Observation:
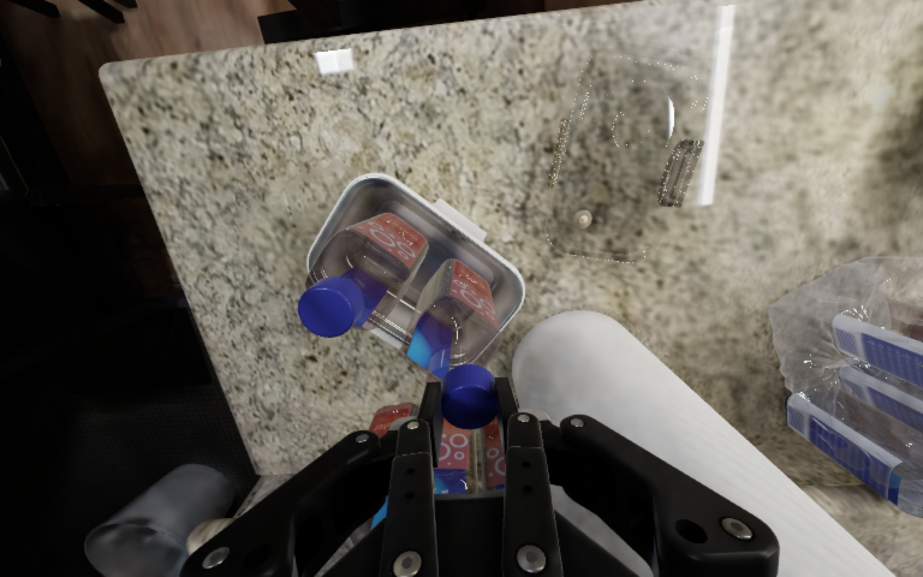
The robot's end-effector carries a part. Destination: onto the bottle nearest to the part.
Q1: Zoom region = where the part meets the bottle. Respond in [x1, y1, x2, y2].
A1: [360, 280, 530, 450]
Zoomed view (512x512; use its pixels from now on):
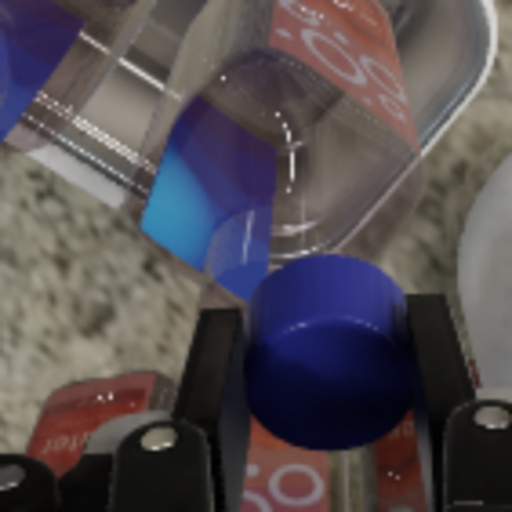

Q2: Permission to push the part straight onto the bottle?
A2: No. Tilt the part's tail end 4 degrees closer to the camera, pivoting on its leading end. Move the part 12.4 mm left and 3.9 mm farther from the camera. Then guide it straight on.

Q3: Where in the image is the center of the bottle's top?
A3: [262, 319]

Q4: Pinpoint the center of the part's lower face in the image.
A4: [327, 323]

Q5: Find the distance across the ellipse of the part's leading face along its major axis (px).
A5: 167

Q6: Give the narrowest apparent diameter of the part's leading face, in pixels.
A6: 134

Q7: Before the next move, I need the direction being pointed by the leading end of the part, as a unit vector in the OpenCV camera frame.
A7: [0.00, -0.38, 0.92]

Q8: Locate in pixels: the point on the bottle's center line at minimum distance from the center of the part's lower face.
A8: [260, 339]

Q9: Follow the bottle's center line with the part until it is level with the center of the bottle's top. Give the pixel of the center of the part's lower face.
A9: [327, 304]

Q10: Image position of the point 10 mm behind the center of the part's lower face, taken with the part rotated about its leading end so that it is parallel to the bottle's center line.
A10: [328, 358]

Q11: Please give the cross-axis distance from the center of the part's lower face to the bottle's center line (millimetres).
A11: 13.0
